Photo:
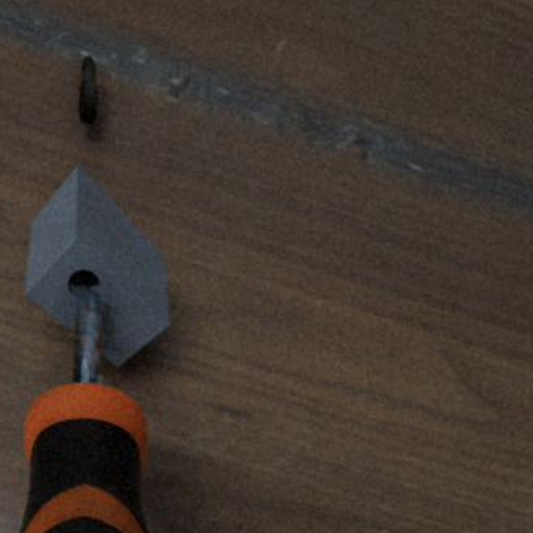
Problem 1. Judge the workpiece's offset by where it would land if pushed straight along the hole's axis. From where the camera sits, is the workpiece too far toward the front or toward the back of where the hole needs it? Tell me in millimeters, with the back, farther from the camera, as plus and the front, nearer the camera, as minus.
+2 mm

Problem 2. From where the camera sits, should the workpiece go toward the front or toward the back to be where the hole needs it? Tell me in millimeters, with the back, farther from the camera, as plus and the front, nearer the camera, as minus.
-2 mm

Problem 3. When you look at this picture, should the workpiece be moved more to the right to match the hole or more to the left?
left
